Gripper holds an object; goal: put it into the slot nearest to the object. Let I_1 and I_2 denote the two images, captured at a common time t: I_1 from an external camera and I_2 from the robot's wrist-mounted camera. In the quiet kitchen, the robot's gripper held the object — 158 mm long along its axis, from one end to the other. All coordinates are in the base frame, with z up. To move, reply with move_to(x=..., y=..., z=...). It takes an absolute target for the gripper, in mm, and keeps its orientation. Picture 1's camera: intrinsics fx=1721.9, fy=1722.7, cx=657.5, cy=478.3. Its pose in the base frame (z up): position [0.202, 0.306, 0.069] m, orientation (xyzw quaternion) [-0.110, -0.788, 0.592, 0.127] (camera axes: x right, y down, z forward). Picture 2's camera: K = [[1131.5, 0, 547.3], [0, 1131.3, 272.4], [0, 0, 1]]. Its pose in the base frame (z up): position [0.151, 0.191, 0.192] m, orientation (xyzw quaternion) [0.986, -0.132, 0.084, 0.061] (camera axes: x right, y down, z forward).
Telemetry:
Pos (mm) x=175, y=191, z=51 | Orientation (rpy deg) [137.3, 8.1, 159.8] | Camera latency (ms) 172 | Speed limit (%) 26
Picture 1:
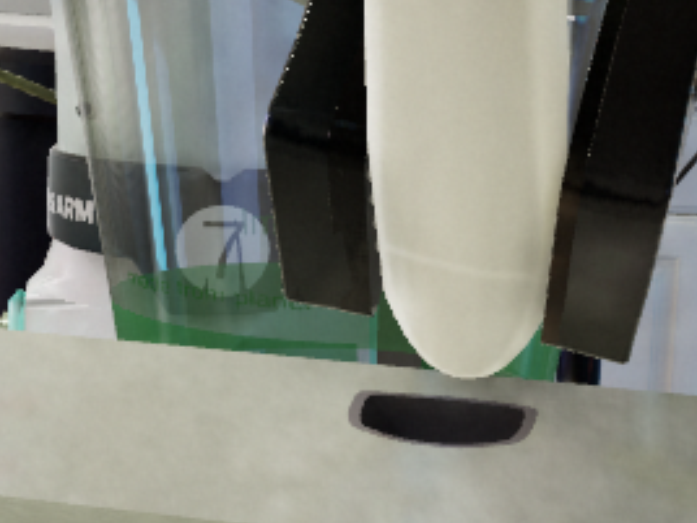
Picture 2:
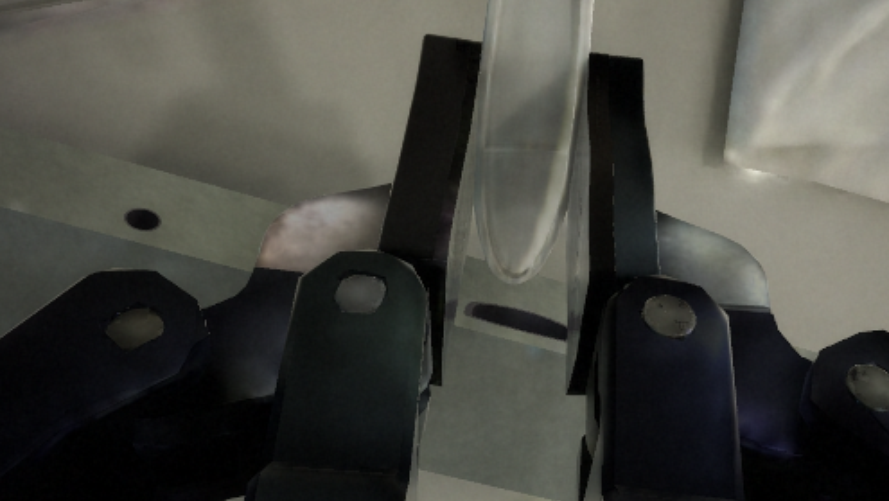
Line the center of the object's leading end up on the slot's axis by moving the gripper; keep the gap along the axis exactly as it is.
move_to(x=179, y=190, z=49)
